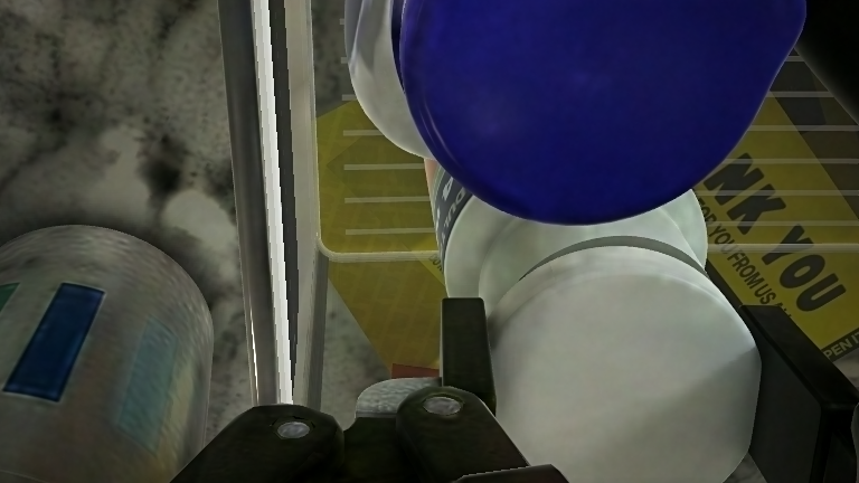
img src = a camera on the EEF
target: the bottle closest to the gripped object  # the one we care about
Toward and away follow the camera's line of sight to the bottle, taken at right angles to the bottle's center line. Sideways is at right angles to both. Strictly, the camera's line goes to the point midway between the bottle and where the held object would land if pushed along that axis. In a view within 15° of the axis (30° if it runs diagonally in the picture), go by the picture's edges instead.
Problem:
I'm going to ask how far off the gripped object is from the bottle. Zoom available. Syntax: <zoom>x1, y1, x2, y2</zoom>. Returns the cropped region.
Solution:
<zoom>420, 83, 820, 483</zoom>
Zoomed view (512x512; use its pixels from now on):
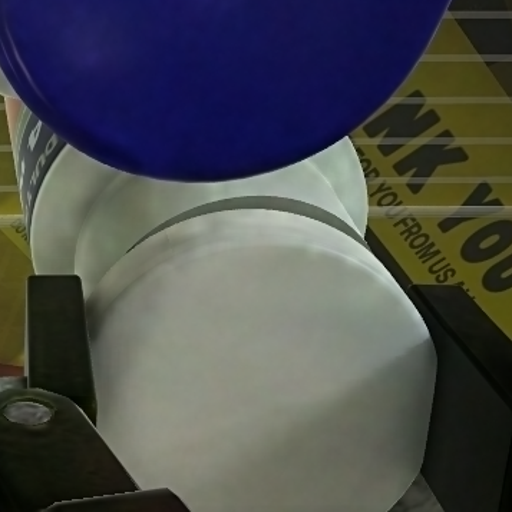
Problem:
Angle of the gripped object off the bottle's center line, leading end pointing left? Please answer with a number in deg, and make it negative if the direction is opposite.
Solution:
0
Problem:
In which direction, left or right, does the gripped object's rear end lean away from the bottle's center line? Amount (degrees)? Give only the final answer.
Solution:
0°
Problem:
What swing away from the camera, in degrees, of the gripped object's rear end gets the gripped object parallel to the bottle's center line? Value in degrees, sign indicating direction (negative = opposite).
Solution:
12
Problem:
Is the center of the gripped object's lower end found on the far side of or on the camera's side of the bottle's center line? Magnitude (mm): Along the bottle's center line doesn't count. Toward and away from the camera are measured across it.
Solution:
Far side, 2.3 mm
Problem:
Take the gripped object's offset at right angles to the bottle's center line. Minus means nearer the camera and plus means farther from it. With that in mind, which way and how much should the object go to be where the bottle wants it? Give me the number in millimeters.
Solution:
-2.3 mm
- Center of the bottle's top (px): [238, 325]
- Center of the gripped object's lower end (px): [241, 373]
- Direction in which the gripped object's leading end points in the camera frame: [0.01, -0.33, 0.95]
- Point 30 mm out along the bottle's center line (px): [298, 478]
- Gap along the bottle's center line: 6.7 mm
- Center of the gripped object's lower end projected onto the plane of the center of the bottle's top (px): [229, 342]
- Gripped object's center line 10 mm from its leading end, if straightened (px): [259, 422]
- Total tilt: 12°
